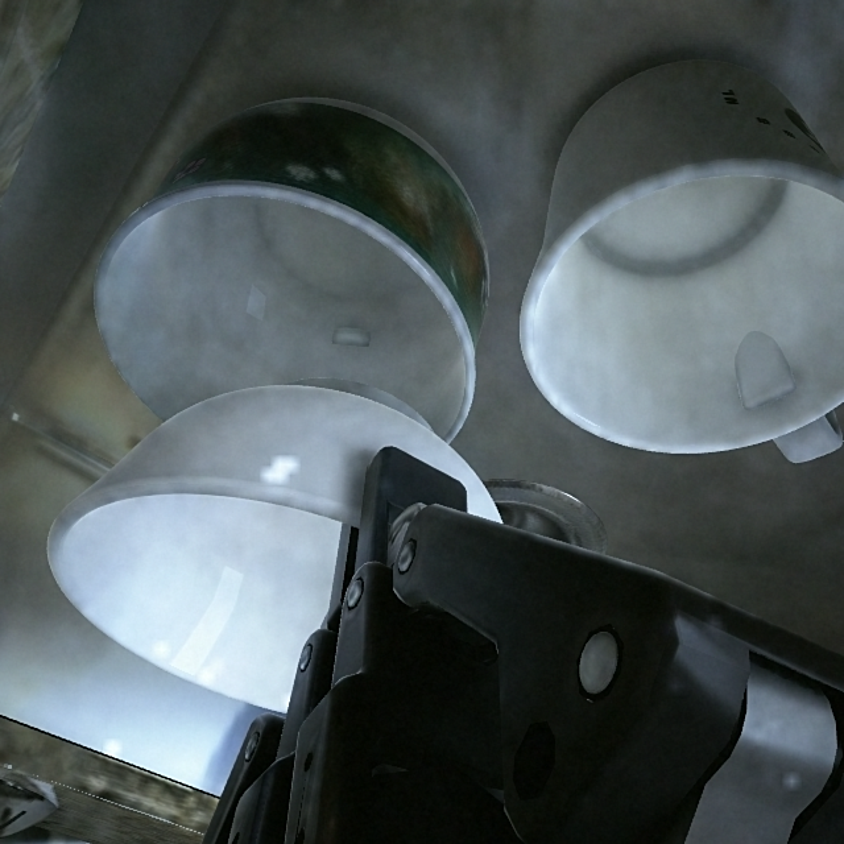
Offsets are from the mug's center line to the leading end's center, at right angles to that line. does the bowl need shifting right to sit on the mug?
no
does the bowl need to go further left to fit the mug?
yes
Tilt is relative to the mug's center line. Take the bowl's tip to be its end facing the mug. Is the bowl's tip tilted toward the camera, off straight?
Yes.
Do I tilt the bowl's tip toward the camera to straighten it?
No.
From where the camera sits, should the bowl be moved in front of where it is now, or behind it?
in front
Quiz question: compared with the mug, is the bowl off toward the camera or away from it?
Away from it
